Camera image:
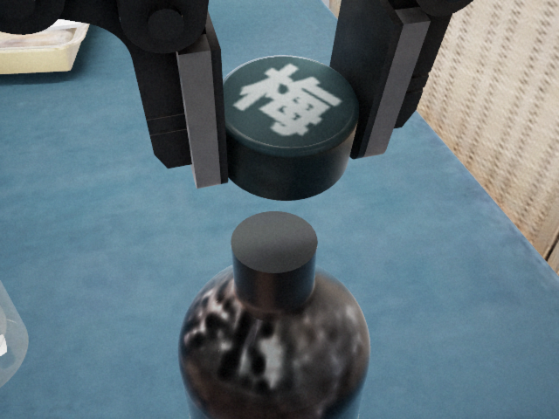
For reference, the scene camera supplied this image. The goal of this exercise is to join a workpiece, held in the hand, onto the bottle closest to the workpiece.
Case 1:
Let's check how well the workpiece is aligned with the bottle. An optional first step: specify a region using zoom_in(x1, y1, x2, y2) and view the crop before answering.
zoom_in(100, 40, 410, 350)
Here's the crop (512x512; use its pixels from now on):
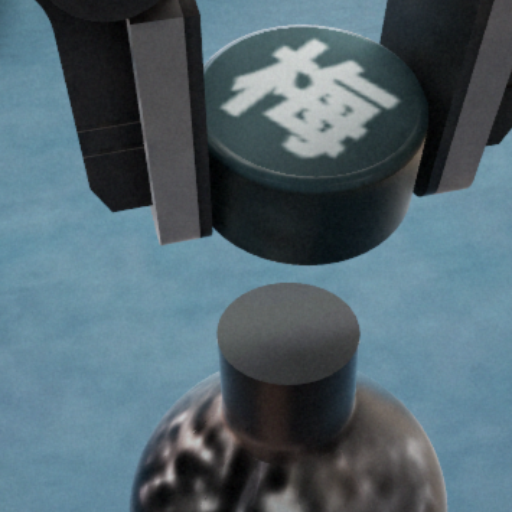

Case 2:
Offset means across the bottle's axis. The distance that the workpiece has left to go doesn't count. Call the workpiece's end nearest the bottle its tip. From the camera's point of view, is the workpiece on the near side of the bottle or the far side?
The near side.

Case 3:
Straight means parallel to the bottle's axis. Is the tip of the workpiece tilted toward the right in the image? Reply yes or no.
no

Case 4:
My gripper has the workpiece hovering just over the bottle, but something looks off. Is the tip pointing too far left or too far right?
Too far left.

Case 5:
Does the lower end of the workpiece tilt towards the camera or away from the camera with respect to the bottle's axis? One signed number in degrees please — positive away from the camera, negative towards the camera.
11

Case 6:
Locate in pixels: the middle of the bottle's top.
(288, 330)

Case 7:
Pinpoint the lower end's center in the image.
(303, 180)

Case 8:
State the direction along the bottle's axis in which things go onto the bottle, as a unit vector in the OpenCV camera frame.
[0.00, 0.74, 0.67]

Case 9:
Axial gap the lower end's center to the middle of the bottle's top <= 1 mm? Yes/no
No

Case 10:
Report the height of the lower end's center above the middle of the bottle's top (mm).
35.0 mm

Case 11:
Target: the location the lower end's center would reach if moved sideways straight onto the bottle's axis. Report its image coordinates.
(288, 156)

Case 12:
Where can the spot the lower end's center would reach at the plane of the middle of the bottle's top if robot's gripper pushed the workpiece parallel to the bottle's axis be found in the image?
(301, 355)
